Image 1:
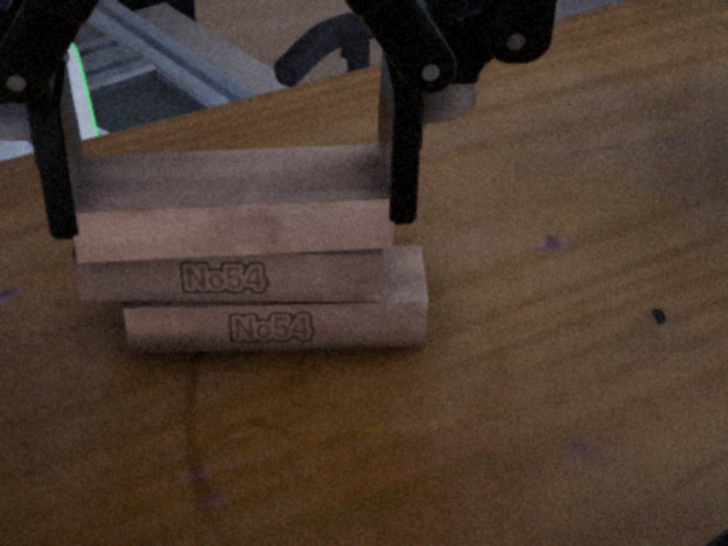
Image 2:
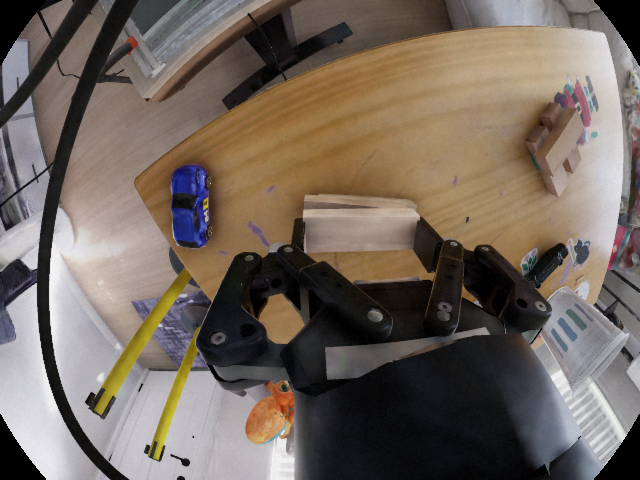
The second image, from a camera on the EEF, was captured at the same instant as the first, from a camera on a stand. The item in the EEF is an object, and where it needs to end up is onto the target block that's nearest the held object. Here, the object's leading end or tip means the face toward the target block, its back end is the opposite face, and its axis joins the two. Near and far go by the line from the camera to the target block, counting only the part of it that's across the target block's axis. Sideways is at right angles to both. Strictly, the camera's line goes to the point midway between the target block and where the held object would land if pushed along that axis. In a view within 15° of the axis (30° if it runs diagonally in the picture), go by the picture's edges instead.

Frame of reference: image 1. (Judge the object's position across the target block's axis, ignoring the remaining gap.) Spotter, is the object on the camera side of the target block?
Yes

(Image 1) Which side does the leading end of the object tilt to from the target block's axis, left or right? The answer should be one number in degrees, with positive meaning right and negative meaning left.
-1

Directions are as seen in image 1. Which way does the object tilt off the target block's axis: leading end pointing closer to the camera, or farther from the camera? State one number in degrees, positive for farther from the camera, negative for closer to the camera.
1

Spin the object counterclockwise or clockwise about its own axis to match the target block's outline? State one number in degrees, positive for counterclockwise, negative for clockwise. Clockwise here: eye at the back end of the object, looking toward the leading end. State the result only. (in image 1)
-6
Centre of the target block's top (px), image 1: (232, 224)
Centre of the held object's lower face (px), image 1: (236, 226)
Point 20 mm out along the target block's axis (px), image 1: (227, 155)
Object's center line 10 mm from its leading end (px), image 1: (234, 192)
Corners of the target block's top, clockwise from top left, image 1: (89, 196), (385, 198), (385, 255), (69, 253)
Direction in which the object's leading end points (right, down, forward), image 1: [-0.01, 0.79, 0.61]
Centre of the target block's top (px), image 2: (357, 222)
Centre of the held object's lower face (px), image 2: (359, 225)
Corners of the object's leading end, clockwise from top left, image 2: (303, 209), (412, 208), (407, 239), (304, 242)
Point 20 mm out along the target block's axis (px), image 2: (362, 234)
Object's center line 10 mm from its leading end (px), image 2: (361, 231)
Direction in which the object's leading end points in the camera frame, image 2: [-0.03, -0.46, 0.89]
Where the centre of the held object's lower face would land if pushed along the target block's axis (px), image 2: (358, 224)
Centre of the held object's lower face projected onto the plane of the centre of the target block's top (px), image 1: (236, 228)

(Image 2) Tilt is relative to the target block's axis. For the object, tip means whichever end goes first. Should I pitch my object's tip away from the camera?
Yes.

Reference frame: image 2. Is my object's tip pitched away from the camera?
No.
